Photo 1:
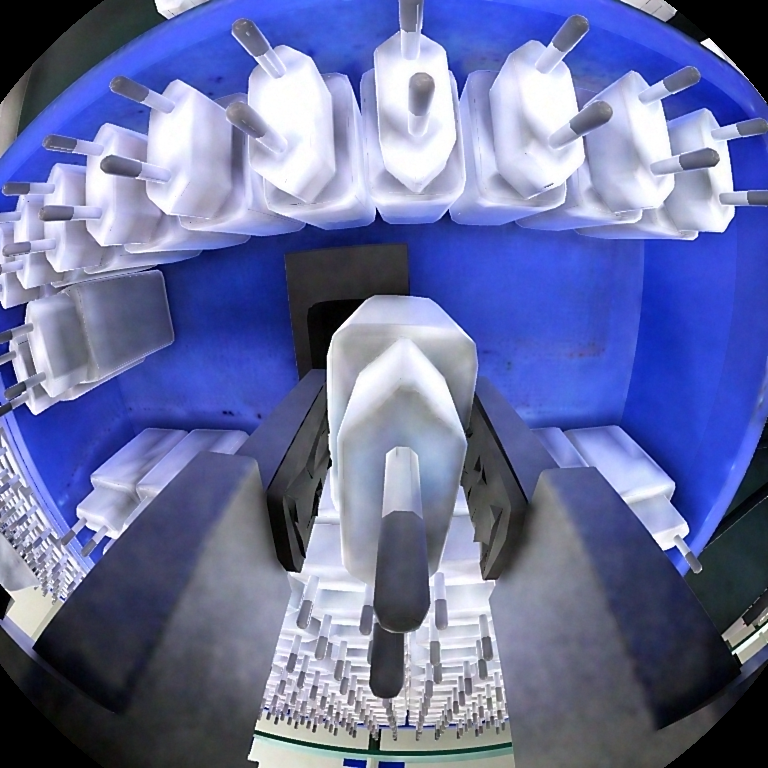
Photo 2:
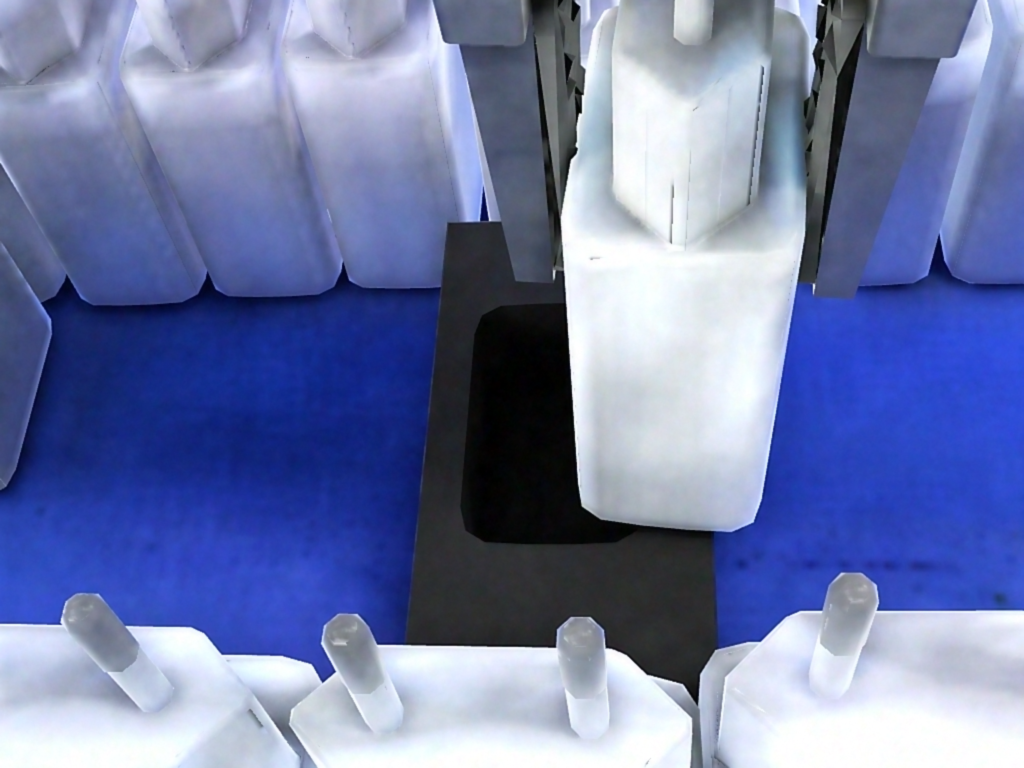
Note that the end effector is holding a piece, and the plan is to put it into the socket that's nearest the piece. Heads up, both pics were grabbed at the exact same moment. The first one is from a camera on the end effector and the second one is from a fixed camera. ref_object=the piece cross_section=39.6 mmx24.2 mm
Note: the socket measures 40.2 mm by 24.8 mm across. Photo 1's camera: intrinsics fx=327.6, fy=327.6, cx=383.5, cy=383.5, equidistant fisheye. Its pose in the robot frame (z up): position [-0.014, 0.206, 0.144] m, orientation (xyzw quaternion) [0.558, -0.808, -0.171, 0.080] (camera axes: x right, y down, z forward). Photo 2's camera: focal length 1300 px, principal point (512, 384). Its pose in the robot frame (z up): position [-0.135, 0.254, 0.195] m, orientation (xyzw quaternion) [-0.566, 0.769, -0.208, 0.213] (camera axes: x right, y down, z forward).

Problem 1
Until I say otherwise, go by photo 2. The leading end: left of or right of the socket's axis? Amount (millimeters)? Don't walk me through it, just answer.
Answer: 17 mm right
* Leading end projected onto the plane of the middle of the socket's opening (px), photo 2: (676, 410)
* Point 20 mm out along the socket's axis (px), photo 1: (335, 381)

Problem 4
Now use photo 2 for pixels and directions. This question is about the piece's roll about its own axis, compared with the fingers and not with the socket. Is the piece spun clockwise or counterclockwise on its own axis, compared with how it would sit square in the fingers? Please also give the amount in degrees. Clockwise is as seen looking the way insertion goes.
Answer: 1° clockwise
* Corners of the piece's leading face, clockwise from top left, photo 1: (363, 293), (440, 298), (429, 413), (360, 409)

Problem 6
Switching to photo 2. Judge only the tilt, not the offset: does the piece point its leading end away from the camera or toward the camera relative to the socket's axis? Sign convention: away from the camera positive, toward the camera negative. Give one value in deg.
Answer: -1

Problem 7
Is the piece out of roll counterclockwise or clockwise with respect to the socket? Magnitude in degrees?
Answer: 6° clockwise

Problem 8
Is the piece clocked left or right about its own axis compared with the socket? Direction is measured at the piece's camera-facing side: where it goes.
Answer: Left
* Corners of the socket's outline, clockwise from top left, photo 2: (476, 304), (642, 301), (644, 544), (457, 544)
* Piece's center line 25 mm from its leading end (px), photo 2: (682, 293)

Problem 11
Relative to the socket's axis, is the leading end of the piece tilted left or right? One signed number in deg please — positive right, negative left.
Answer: -1
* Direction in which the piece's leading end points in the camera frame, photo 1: [0.04, -0.35, 0.94]
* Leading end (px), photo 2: (676, 406)
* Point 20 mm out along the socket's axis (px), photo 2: (544, 332)
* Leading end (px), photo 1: (398, 356)
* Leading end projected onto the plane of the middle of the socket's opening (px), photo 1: (398, 355)
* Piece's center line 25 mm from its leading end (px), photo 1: (398, 382)
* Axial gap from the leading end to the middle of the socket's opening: 1 mm
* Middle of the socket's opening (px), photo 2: (554, 416)
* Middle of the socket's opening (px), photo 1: (347, 359)

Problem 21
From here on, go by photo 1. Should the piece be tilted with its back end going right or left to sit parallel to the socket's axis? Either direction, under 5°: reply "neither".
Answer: neither

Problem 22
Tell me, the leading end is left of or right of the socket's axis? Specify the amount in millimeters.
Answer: 16 mm right

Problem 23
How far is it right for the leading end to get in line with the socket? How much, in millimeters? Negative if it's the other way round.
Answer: -16
